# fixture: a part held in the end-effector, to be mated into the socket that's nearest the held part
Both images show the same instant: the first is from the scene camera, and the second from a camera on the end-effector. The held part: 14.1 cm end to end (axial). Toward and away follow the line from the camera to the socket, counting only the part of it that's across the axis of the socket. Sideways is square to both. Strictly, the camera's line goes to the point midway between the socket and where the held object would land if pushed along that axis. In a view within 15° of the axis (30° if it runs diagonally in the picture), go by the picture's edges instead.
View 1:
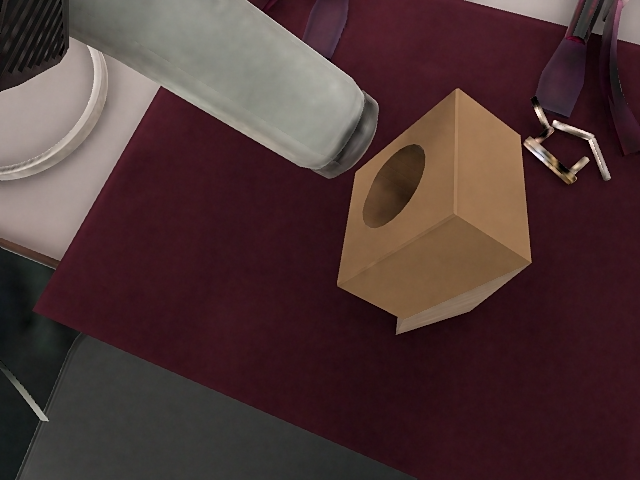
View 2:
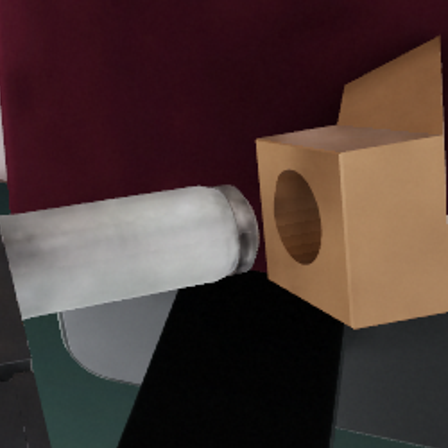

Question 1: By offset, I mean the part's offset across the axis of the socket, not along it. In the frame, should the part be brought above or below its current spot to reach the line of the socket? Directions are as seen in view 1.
Below

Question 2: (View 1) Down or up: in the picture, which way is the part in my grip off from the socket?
up

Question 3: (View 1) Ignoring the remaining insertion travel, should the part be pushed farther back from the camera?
Yes.
